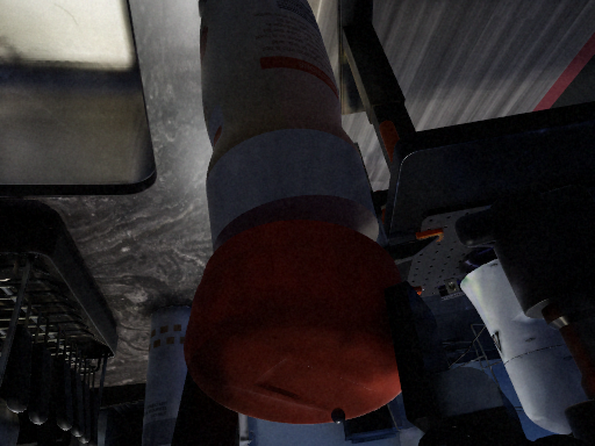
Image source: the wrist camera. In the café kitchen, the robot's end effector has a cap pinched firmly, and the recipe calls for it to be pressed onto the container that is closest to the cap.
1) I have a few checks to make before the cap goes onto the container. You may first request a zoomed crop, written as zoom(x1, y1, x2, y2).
zoom(110, 40, 470, 400)
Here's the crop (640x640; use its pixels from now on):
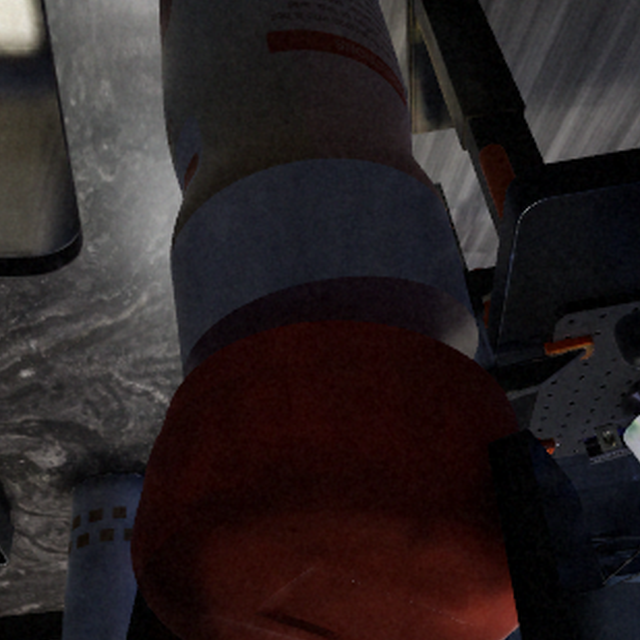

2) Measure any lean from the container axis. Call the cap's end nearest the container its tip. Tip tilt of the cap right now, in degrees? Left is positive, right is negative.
-8°

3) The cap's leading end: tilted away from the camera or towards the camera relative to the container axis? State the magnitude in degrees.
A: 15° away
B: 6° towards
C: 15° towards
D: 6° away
A

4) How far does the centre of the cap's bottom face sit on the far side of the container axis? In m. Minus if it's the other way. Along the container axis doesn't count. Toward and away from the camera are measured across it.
0.000

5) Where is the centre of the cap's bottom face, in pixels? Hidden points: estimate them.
(340, 450)

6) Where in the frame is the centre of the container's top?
(333, 371)

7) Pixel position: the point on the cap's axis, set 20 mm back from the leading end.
(338, 536)

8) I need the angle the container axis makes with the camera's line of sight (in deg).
59

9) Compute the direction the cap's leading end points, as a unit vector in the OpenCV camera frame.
[0.02, -0.66, 0.75]

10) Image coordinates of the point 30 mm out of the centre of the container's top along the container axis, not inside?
(355, 500)

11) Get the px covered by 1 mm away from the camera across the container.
2.3

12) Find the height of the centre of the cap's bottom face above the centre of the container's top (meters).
0.019

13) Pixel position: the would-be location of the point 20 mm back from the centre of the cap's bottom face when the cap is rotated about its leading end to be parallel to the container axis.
(356, 546)

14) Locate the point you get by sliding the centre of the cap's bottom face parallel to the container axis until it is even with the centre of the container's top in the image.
(327, 372)

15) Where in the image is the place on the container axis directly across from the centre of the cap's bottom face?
(346, 450)
